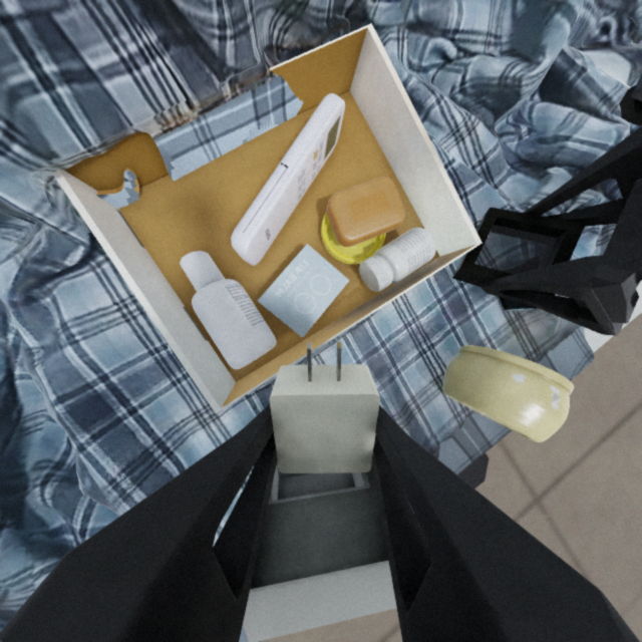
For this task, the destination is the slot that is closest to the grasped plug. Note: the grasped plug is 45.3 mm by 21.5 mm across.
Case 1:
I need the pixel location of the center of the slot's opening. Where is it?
(316, 468)
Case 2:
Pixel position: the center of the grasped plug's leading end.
(324, 452)
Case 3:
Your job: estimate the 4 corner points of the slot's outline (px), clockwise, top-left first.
(275, 453), (352, 443), (364, 485), (271, 500)
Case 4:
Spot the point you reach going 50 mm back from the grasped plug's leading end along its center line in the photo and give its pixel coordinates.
(324, 375)
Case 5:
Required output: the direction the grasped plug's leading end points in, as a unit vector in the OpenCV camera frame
[0.01, 0.93, 0.36]
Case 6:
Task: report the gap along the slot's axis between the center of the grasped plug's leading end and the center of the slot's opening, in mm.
11.6 mm
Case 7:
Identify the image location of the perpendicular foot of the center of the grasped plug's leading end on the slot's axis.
(316, 453)
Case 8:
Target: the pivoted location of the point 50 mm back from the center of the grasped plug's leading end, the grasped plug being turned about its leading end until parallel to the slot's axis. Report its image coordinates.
(323, 373)
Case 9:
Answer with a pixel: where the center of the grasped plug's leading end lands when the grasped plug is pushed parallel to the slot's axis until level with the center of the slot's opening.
(324, 466)
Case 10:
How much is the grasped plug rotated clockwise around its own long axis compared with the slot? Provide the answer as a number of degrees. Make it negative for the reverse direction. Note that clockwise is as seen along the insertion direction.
7.0
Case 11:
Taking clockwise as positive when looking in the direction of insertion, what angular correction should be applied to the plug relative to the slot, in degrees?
-7.0°
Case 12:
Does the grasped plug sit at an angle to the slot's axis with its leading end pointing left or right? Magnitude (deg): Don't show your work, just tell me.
left, 0.2°
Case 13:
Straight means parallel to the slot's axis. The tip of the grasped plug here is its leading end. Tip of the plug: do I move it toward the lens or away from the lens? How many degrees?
Toward the lens, 1.9°
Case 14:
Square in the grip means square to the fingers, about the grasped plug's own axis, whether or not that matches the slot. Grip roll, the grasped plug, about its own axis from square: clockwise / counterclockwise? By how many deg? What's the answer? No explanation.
counterclockwise, 2.8°
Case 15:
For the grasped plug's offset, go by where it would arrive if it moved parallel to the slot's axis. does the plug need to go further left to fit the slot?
yes
